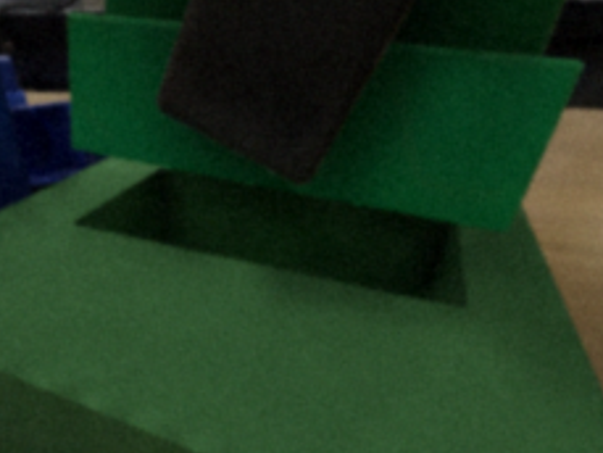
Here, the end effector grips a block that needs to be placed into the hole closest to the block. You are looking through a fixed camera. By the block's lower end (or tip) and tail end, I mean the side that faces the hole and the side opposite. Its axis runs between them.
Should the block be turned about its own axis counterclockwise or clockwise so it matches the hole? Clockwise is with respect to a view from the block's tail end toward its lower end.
Clockwise
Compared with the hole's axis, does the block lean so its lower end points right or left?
Left
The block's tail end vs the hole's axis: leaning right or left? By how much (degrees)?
Right, 6.4°
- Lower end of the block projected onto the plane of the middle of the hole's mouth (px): x=275, y=218
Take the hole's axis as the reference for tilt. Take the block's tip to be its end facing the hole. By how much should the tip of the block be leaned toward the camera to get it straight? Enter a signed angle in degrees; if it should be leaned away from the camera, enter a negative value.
-8.0°
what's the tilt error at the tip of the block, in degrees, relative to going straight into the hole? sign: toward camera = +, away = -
+8.0°
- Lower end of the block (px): x=279, y=167
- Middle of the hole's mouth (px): x=266, y=216
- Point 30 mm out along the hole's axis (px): x=276, y=33
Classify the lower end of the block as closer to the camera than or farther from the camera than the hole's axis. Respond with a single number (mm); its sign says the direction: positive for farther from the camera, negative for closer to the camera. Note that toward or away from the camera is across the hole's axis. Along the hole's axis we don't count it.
-1
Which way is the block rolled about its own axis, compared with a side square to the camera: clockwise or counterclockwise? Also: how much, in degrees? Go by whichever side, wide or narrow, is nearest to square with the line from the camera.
Clockwise, 8.7°
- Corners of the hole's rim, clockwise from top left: x=70, y=223, x=161, y=167, x=456, y=208, x=468, y=309
